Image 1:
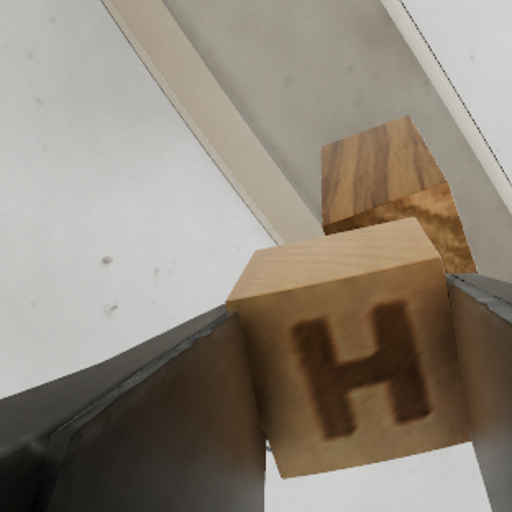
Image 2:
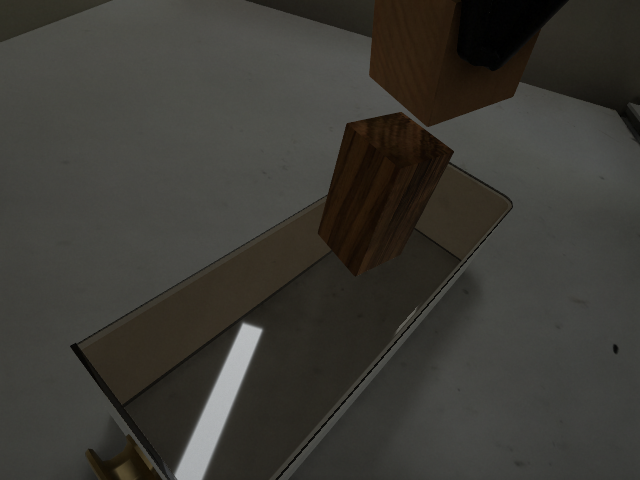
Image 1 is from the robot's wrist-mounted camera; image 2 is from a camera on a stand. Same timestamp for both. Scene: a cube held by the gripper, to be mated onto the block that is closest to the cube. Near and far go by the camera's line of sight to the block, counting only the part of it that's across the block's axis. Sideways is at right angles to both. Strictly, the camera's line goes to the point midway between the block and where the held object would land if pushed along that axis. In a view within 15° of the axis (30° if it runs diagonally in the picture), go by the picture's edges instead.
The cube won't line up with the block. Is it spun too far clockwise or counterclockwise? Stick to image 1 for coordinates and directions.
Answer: It's spun 8° too far clockwise.
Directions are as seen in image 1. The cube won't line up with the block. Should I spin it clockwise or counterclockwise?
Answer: Spin it 8° counterclockwise.
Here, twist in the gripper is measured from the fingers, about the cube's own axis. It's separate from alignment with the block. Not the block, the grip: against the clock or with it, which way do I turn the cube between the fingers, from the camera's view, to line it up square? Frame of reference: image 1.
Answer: with
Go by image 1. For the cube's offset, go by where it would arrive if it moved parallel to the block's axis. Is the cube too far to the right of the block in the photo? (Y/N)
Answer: N
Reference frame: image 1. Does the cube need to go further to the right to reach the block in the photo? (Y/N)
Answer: Y
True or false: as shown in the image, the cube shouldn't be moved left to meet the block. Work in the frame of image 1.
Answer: True
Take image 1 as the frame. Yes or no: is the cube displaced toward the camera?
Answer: Yes
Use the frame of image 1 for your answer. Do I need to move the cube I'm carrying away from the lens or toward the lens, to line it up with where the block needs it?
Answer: I need to move it away from the lens.
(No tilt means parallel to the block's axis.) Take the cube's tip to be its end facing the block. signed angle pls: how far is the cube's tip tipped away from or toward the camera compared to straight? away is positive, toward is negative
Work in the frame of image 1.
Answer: +14°
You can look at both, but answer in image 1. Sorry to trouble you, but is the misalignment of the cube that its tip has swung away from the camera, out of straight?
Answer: Yes
